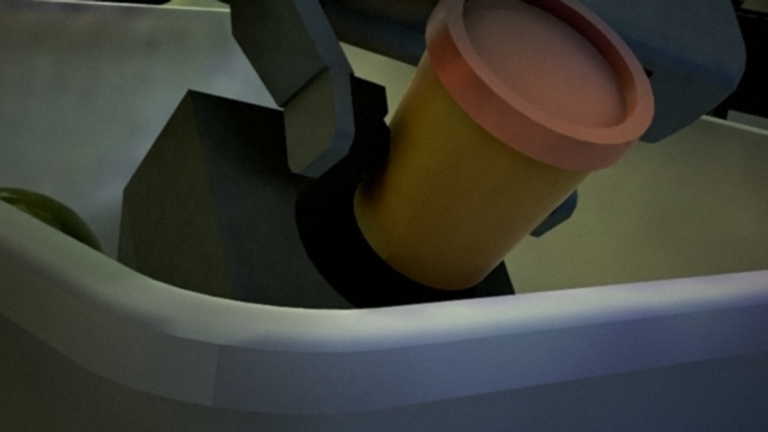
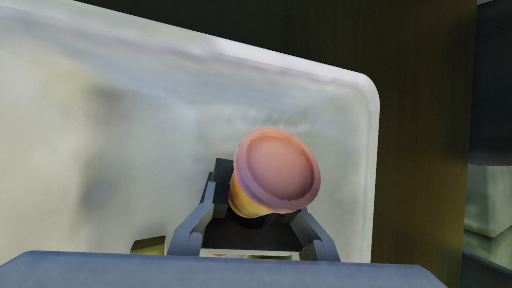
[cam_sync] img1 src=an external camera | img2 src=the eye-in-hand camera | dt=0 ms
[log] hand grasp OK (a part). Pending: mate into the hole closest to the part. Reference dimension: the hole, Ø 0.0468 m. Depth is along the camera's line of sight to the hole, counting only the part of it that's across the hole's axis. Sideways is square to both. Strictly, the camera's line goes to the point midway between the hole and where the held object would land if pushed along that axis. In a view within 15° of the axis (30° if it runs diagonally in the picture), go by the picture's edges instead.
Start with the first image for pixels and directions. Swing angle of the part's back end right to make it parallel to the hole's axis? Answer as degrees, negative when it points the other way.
+3

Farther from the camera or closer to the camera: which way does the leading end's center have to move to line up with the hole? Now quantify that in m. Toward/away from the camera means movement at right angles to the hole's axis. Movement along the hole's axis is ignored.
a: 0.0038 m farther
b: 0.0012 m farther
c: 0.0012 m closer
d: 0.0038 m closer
d

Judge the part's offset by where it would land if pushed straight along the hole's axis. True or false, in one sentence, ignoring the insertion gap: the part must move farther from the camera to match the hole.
False, it must not move farther from the camera.
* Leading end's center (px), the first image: (423, 228)
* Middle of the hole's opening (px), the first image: (388, 245)
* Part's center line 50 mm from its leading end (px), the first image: (539, 71)
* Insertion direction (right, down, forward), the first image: [-0.51, 0.61, 0.61]
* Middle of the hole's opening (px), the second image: (252, 197)
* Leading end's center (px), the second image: (248, 194)
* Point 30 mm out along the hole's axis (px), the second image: (265, 183)
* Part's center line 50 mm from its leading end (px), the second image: (277, 165)
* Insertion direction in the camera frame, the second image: [-0.30, 0.58, 0.76]
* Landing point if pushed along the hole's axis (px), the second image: (246, 197)
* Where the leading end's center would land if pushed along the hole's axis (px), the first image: (406, 247)
